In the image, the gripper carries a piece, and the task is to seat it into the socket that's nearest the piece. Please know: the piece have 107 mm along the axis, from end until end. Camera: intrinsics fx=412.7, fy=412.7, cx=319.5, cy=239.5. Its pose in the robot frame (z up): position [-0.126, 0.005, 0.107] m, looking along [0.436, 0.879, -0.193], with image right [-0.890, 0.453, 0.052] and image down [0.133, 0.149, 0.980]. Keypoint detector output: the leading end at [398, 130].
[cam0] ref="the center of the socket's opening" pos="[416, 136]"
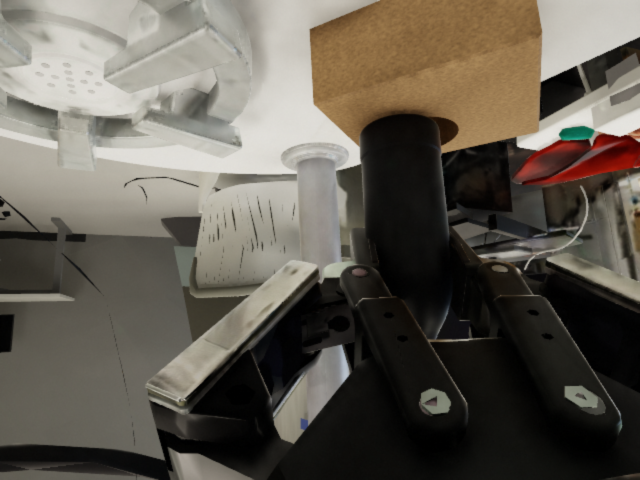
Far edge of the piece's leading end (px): [400, 146]

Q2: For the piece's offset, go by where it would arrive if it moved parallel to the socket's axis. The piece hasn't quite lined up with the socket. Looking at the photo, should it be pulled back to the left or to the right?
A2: It should be pulled back to the right.

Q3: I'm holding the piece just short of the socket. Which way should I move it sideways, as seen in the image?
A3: Right.

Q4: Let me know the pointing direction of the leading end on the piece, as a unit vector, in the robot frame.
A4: [-0.02, 0.01, -1.00]

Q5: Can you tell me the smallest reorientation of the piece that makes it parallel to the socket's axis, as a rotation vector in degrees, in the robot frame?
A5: [0, -1, 0]

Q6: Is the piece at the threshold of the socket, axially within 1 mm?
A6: Yes

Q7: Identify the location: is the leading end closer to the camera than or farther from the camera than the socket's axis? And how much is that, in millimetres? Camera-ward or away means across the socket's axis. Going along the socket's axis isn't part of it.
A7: Closer, 10.0 mm

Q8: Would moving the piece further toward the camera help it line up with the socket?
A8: No
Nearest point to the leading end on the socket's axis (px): [416, 138]

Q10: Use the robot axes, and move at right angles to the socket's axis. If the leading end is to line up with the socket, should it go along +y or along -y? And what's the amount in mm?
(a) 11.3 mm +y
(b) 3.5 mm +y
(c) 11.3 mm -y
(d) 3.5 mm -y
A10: a
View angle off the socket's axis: 66 deg

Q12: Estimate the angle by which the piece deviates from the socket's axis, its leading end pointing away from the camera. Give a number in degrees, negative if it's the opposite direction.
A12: 0
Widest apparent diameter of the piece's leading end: 79 px
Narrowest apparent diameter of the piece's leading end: 35 px

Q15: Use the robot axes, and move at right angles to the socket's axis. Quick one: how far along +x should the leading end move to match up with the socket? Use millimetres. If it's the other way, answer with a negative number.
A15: -4.7
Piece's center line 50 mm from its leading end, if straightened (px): [409, 252]
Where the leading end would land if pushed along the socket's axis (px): [398, 129]
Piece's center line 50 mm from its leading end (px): [407, 252]
